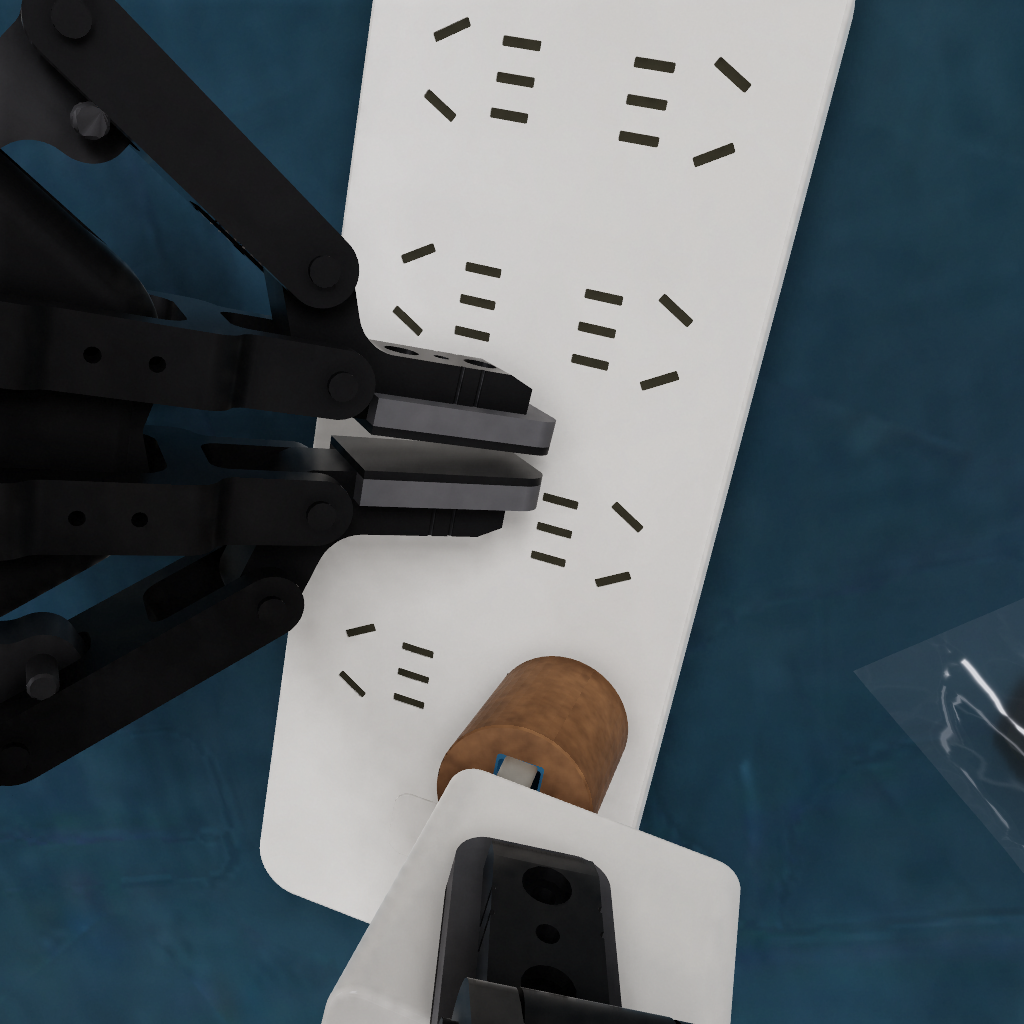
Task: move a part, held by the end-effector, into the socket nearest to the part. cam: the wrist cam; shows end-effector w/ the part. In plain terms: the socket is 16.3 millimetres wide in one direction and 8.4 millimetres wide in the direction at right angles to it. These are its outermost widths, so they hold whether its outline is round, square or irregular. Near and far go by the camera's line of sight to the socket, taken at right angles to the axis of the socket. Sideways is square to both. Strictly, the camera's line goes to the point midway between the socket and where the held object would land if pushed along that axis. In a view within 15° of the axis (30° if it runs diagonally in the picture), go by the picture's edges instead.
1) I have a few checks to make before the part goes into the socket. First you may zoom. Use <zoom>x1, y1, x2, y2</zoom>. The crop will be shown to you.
<zoom>410, 690, 630, 910</zoom>
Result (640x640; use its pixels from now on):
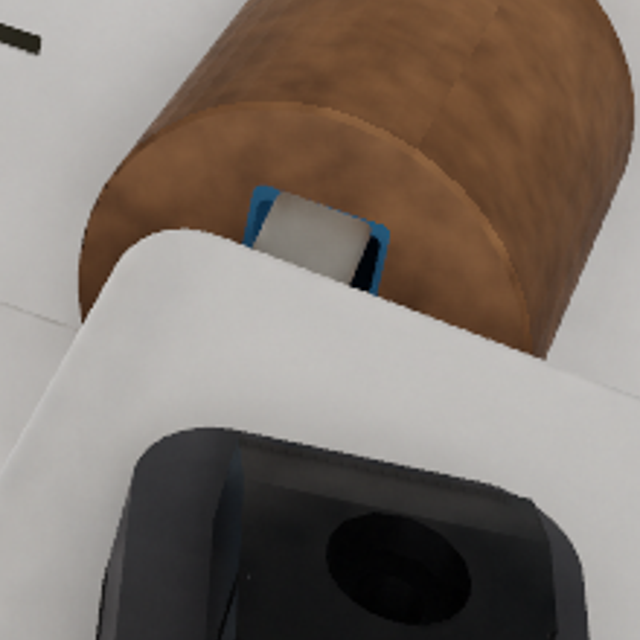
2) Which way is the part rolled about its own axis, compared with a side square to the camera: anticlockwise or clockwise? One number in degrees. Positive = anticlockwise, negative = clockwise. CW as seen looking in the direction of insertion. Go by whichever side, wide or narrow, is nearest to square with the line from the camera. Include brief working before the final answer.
Across its leading end, its midline runs from (254,275) to (347,310)
Square to the camera, that would run from (255,271) to (345,314)
So it's rolled about 6° anticlockwise
Answer: 6
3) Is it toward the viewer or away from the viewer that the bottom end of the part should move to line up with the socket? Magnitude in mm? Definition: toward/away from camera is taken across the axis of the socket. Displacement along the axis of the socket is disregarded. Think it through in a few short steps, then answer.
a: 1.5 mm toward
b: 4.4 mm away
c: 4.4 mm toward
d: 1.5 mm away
Leading end at (300,293), socket at (296,325)
Gap along the axis ≈ 3.2 mm
Pushed straight in, it lands at (315,269)
Its miss has a component of 57.5 px toward the viewer
Scale that way ≈ 13.19 px/mm
Offset = 57.5 / 13.19 = 4.4 mm
Answer: b
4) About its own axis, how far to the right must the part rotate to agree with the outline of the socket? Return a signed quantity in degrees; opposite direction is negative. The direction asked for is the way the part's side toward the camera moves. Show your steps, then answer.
Across its leading end, its midline runs from (254,275) to (347,310)
Matched to the socket, that would run from (253,278) to (348,307)
So it's rolled about 4° to the right
Answer: -4
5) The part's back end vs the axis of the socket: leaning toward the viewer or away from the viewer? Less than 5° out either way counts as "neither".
neither
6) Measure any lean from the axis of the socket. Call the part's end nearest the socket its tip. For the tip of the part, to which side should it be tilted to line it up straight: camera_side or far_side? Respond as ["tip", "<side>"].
["tip", "far_side"]
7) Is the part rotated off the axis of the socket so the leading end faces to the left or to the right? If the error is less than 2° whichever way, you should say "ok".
left
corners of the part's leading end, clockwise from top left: (281,185), (375,221), (319,398), (228,362)
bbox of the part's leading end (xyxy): [228, 185, 375, 398]
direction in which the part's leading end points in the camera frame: [0.26, -0.31, 0.91]
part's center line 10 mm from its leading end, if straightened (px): (252,373)
